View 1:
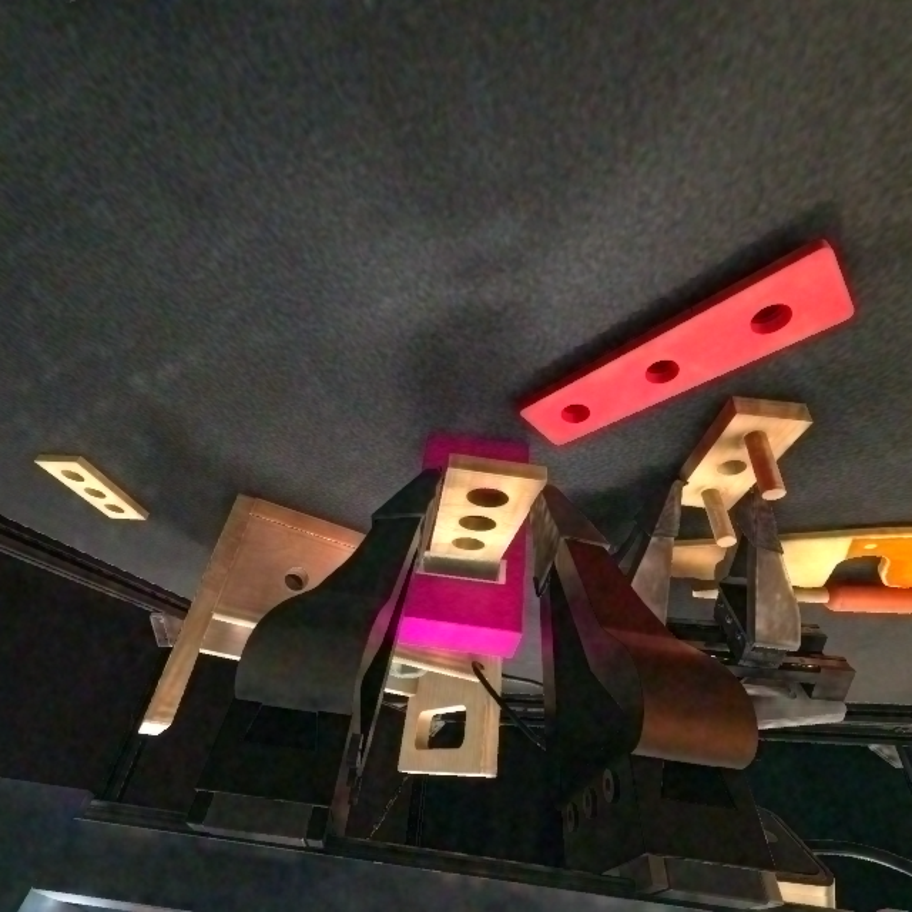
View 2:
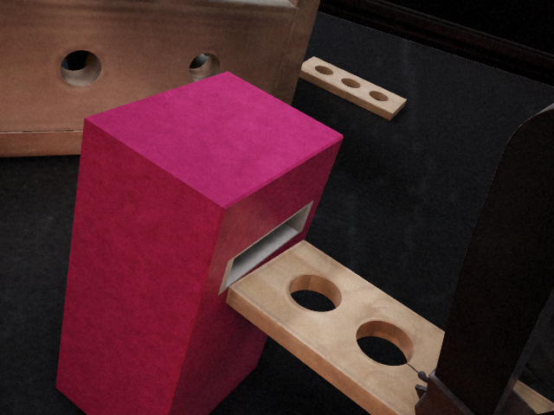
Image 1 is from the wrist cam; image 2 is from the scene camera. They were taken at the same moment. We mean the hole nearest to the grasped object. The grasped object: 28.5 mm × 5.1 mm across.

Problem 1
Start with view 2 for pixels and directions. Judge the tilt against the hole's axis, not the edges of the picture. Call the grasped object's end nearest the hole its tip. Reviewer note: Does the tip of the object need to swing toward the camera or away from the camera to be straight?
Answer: The tip needs to swing 8° toward the camera.
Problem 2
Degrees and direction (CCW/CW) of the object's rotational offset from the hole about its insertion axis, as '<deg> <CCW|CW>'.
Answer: 2 CCW
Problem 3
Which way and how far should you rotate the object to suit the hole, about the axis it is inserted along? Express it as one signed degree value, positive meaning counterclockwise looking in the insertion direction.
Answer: -2°
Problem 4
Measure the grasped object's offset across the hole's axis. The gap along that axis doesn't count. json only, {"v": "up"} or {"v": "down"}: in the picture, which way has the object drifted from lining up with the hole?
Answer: {"v": "down"}
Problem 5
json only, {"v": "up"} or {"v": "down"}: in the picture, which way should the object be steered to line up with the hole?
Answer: {"v": "up"}
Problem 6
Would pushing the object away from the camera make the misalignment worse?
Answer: Yes
